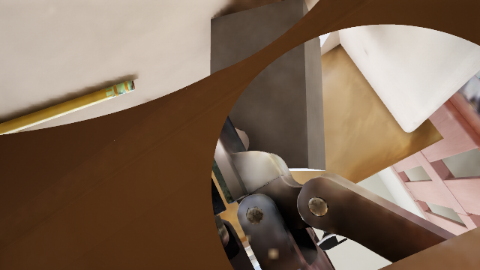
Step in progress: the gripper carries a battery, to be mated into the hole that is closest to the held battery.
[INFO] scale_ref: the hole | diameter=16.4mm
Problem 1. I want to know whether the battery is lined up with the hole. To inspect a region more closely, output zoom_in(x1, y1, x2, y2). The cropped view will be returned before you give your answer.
zoom_in(190, 110, 290, 210)
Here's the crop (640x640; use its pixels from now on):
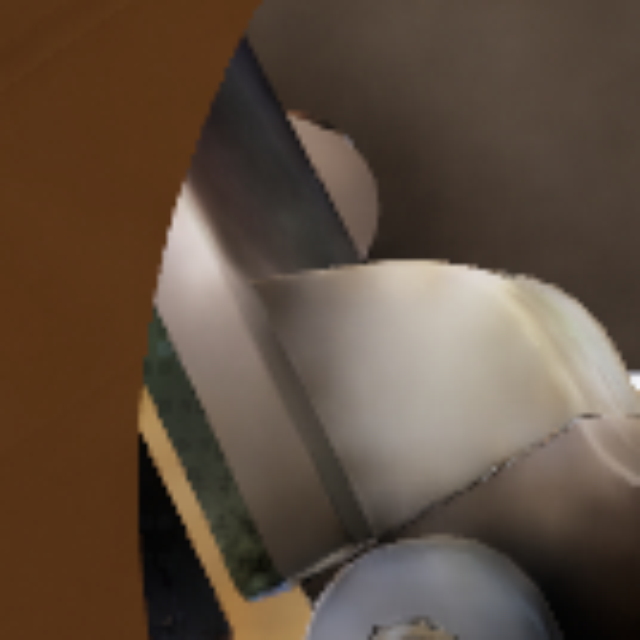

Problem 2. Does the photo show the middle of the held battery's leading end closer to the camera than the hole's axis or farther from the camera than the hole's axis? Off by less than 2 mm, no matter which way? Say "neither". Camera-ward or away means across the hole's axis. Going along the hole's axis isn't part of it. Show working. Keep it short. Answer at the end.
Leading end at (306, 215), hole at (281, 209)
Gap along the axis ≈ 2.5 mm
Pushed straight in, it lands at (319, 218)
Its miss has a component of 38.9 px closer to the camera
Scale that way ≈ 10.85 px/mm
Offset = 38.9 / 10.85 = 3.6 mm
So: closer

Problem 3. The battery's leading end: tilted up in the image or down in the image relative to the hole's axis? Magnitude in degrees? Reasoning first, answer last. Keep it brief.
Leading end at (306, 215)
10 mm back along its center line: (251, 199)
If it were straight, that would be at (251, 202)
The difference has a component of 2.3 px up in the image
At about 13.15 px/mm, that's 2.3 / 13.15 = 0.2 mm
Its rear end leans asin(0.2 / 10) = 1° that way, so its leading end points down in the image
So: 1° down

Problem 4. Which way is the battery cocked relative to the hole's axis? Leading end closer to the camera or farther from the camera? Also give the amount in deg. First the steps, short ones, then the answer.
Leading end at (306, 215)
10 mm back along its center line: (251, 199)
If it were straight, that would be at (251, 202)
The difference has a component of 1.0 px farther from the camera
At about 11.61 px/mm, that's 1.0 / 11.61 = 0.1 mm
Its rear end leans asin(0.1 / 10) = 1° that way, so its leading end points closer to the camera
So: 1° closer

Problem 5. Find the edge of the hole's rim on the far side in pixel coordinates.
(197, 189)

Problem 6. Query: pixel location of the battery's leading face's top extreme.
(326, 131)

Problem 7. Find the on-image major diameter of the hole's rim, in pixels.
197

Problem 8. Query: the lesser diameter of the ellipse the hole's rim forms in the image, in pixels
175

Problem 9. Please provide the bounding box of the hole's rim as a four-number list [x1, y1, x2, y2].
[194, 111, 371, 308]

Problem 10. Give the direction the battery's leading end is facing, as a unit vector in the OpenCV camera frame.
[0.42, 0.14, 0.90]

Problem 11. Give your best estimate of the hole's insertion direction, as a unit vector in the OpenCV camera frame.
[0.41, 0.13, 0.90]

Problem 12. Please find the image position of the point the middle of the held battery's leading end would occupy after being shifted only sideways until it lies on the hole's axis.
(268, 206)
